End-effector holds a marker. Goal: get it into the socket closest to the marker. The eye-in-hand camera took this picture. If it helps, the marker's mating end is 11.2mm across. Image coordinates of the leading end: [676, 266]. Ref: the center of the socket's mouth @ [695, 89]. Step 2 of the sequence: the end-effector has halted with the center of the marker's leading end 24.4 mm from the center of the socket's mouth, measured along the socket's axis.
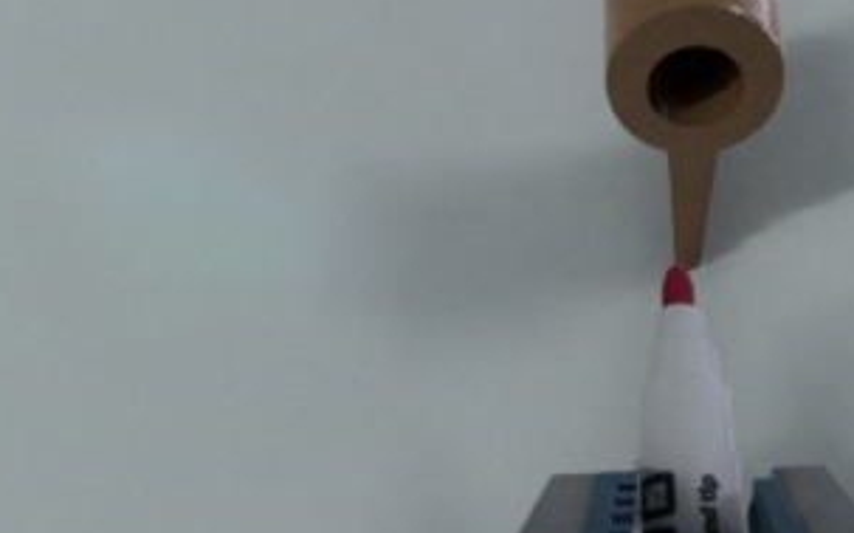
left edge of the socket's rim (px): [646, 92]
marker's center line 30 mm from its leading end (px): [687, 490]
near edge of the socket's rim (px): [694, 45]
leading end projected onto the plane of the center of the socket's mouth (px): [669, 108]
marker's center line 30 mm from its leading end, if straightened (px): [686, 493]

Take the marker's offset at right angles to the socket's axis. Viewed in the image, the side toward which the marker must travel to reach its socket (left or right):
Right

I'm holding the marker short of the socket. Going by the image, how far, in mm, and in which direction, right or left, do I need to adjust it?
4 mm, right

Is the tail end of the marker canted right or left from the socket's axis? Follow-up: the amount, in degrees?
0°

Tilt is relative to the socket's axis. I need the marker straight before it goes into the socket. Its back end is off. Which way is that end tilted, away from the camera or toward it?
Toward the camera.

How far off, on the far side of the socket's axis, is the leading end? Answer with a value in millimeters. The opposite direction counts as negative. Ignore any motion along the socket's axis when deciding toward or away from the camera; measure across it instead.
+3
